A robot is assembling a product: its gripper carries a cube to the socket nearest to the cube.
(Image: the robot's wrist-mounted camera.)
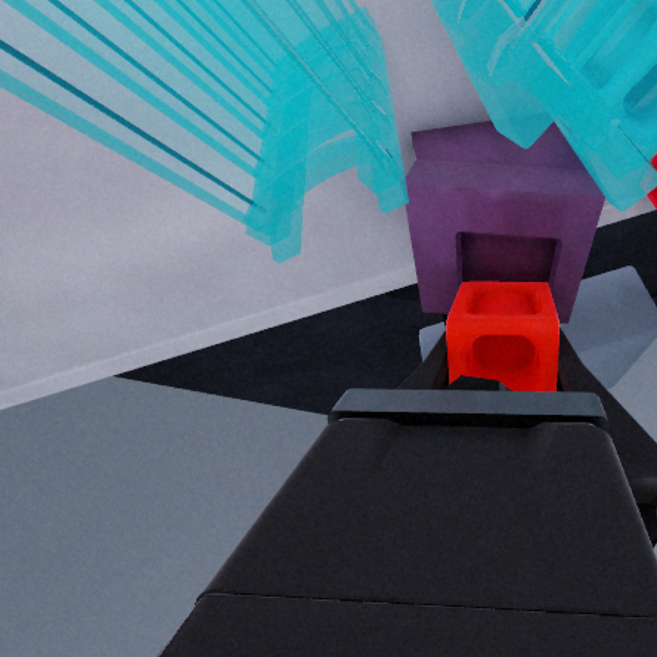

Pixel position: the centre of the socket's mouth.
(505, 275)
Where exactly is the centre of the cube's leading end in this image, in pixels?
(504, 319)
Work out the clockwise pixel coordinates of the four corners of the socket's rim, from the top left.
(455, 231), (563, 239), (547, 311), (458, 304)
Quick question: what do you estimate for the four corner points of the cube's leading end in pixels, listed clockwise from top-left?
(461, 280), (548, 281), (545, 356), (465, 355)
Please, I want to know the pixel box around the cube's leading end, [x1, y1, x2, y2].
[461, 280, 548, 356]
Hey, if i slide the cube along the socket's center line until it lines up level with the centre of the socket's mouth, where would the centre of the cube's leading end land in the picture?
(505, 306)
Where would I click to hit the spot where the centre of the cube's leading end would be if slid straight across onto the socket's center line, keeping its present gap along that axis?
(504, 288)
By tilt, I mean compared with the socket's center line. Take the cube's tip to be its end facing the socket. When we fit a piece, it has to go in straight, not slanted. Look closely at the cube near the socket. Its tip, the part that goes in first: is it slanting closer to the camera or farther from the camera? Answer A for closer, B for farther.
B
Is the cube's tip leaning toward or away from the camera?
It's leaning away from the camera.
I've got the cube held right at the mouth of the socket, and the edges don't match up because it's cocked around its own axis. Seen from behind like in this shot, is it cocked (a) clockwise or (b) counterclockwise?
b
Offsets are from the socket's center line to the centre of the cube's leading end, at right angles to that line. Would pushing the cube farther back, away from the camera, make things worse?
Yes
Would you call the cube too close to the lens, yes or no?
No
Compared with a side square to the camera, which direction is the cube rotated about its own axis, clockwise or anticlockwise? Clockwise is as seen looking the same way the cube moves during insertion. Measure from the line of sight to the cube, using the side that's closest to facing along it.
anticlockwise
